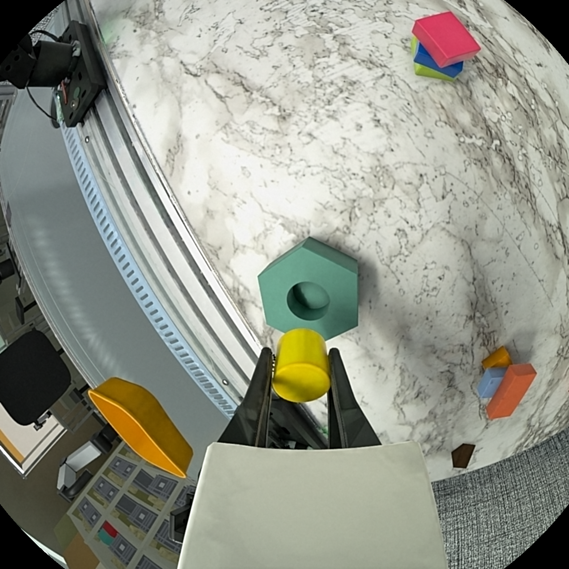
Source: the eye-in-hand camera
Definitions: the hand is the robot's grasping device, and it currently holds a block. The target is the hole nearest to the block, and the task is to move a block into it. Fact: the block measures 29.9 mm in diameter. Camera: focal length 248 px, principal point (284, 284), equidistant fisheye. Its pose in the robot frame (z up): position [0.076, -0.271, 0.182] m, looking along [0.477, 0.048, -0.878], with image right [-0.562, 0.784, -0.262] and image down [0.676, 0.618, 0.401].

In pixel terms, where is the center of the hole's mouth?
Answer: (308, 301)
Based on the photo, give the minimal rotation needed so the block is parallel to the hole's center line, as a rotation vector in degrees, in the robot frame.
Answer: [10, 8, 0]
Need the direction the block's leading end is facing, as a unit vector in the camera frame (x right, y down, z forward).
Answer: [0.05, -0.41, 0.91]
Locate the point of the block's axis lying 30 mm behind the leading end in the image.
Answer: (301, 384)
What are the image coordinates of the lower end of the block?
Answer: (301, 347)
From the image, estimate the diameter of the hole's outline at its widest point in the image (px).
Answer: 44 px
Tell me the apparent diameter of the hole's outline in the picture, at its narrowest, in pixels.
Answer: 38 px
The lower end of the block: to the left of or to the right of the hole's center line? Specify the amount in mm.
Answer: Right, 6.2 mm
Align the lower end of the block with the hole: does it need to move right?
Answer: No
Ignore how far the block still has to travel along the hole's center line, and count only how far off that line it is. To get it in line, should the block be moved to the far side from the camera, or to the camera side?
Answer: To the camera side, 10.3 mm.
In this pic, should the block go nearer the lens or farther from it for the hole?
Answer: Nearer
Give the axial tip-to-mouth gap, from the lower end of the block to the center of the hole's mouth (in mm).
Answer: 37.5 mm
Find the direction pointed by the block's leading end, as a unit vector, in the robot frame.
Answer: [0.13, -0.17, -0.98]
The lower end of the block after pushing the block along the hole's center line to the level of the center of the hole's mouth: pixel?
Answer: (312, 316)
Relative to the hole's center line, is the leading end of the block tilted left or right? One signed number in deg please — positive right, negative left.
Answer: -12
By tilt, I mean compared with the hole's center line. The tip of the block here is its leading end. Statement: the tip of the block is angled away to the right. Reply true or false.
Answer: false
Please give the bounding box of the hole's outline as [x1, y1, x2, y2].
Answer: [286, 281, 330, 320]
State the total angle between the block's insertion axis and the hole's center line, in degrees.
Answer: 12 degrees
